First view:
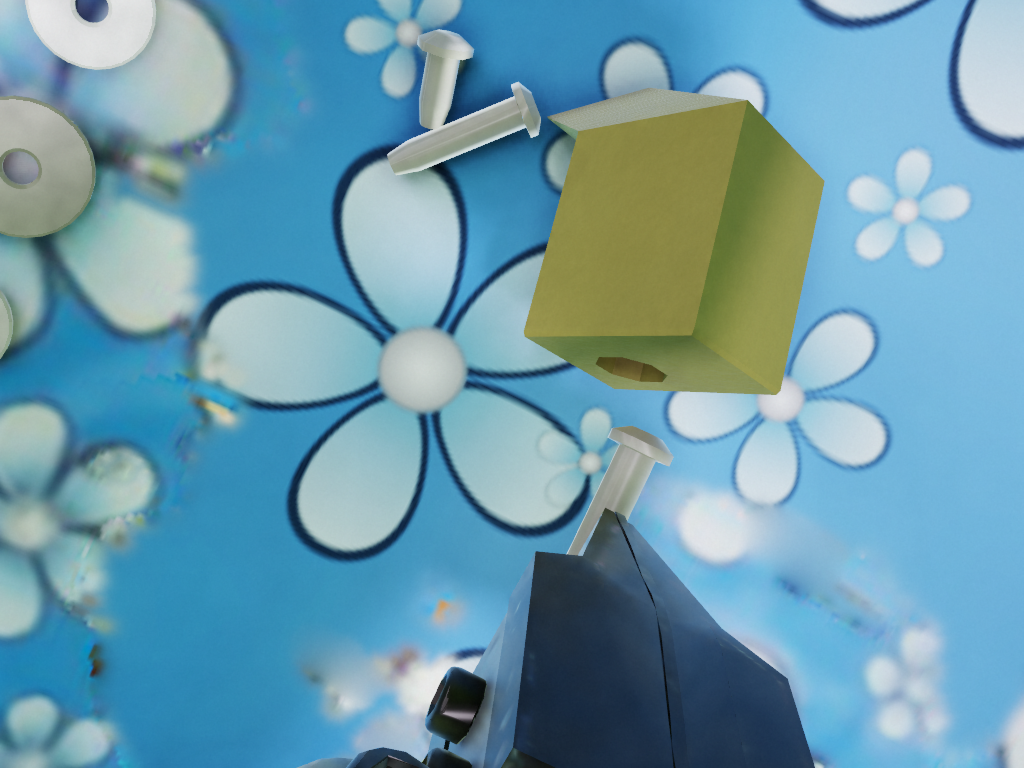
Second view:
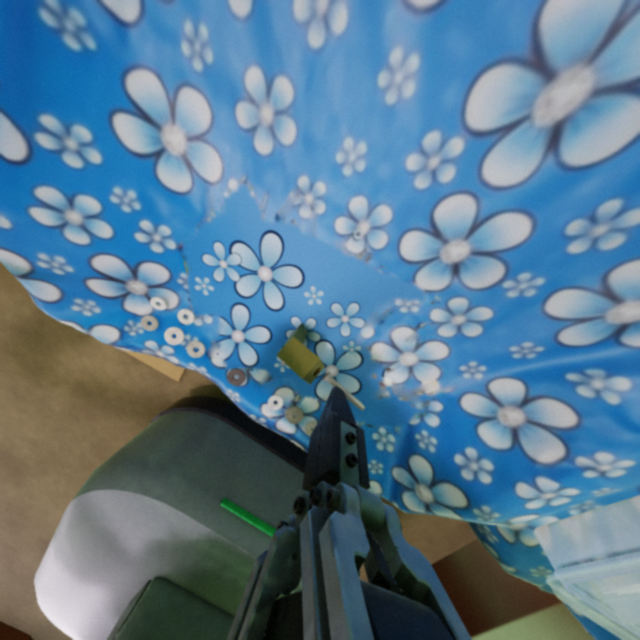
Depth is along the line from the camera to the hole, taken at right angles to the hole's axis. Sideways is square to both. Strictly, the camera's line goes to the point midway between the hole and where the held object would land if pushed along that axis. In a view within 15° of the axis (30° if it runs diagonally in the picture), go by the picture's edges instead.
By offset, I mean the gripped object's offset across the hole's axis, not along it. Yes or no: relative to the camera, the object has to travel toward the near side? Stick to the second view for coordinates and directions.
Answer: No
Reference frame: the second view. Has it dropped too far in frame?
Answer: No
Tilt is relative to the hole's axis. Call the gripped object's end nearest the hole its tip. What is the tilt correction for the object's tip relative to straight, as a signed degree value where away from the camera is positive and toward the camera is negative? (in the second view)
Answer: +15.7°
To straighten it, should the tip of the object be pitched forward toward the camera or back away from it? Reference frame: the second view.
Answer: The tip should be pitched back away from the camera.
